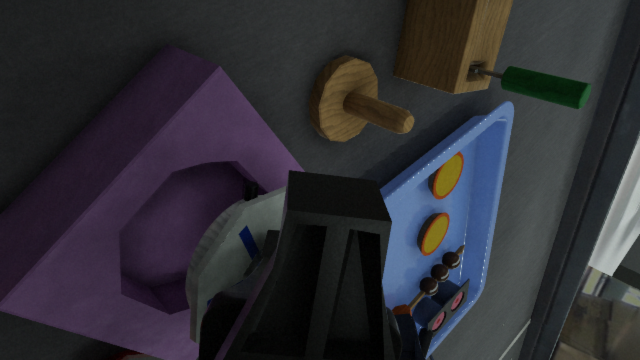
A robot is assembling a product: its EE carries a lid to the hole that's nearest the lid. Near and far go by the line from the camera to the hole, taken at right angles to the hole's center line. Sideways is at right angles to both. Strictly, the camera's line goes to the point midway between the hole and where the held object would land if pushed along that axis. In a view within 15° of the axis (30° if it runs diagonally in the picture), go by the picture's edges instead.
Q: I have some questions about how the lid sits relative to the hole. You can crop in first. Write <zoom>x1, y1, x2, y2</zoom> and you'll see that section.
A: <zoom>50, 70, 340, 360</zoom>
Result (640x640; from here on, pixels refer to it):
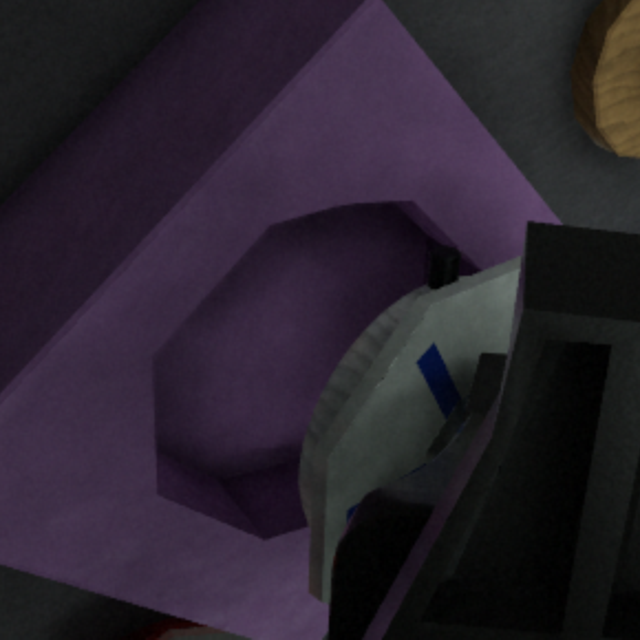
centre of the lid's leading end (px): [416, 411]
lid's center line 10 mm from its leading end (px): [450, 432]
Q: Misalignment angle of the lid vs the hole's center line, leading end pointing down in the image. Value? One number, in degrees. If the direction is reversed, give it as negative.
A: 9
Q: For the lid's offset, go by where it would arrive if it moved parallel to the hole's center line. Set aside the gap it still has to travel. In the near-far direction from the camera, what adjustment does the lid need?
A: Move it nearer the camera.
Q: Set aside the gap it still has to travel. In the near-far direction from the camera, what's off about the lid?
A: It's too far from the camera.
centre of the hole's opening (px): [336, 374]
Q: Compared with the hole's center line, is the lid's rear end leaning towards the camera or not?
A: no
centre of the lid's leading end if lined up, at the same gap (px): [382, 416]
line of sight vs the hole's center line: 44°
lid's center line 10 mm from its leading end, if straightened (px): [443, 435]
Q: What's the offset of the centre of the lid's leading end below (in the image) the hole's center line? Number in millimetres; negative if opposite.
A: -5
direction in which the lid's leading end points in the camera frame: [-0.80, -0.34, 0.49]
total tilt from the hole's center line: 11°
